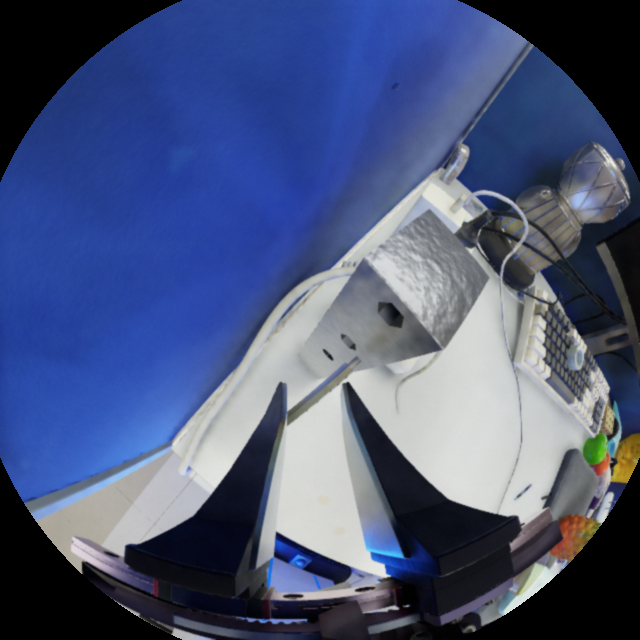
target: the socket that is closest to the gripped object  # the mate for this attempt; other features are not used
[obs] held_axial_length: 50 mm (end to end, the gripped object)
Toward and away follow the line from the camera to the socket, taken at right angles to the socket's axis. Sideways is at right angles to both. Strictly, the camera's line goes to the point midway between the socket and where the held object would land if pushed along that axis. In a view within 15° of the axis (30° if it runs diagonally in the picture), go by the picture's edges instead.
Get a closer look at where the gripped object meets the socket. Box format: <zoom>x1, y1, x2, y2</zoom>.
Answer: <zoom>290, 290, 410, 410</zoom>
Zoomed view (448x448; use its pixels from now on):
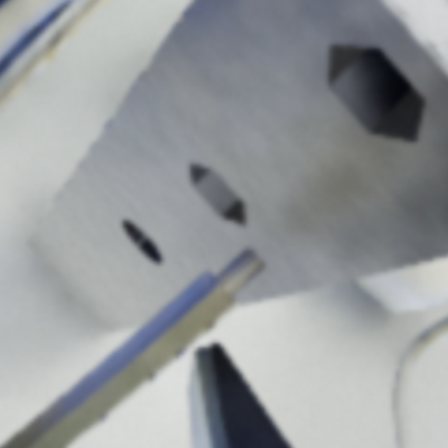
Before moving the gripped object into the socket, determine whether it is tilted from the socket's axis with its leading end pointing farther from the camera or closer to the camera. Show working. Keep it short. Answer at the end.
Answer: If it were straight, the gripped object would be seen about 71° from end-on
It's seen about 88° from end-on
Its back end leans 88 - 71 = 17° farther from the camera, so its leading end points closer to the camera
Final answer: Closer
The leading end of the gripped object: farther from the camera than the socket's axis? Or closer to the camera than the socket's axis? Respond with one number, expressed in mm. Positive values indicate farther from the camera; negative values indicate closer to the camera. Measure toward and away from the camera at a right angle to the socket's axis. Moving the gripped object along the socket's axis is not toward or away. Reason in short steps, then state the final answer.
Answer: Leading end at (257, 256), socket at (217, 194)
Gap along the axis ≈ 2.2 mm
Pushed straight in, it lands at (271, 242)
Its miss has a component of 5.9 px closer to the camera
Scale that way ≈ 3.17 px/mm
Offset = 5.9 / 3.17 = 1.9 mm
Final answer: -1.9
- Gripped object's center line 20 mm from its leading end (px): (119, 377)
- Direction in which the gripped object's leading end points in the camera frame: [0.74, -0.67, 0.01]
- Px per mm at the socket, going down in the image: 8.9
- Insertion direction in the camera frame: [0.72, -0.61, 0.32]
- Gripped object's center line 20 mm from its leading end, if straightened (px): (124, 383)
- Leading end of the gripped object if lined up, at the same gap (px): (203, 207)
